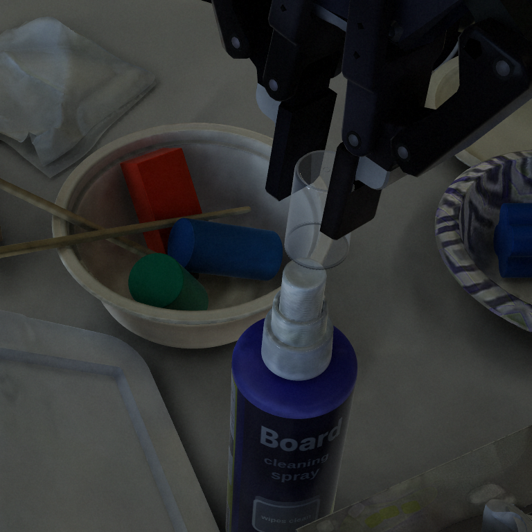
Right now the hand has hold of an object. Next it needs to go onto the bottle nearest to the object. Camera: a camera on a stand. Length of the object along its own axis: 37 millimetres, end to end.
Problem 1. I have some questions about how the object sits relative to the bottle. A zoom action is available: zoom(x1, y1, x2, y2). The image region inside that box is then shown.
zoom(200, 190, 410, 400)
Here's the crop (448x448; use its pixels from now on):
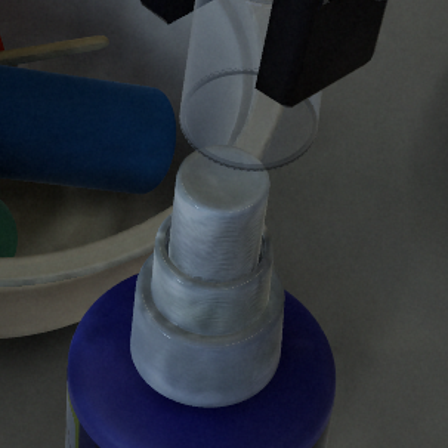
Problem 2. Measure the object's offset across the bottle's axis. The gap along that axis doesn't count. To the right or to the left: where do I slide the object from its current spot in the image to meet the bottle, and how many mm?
To the left, 3.1 mm
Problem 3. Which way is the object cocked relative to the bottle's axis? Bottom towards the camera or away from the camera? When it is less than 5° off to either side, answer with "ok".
ok
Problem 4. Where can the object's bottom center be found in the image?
(248, 120)
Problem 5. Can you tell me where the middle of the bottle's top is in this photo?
(223, 176)
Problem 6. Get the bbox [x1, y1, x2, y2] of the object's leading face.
[179, 71, 317, 171]
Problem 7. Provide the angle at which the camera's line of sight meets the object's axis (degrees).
44°
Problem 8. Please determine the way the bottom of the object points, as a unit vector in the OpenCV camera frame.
[-0.06, 0.67, 0.74]
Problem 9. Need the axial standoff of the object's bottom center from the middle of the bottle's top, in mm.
14.8 mm
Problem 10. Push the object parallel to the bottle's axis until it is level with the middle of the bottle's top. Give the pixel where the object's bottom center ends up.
(241, 180)
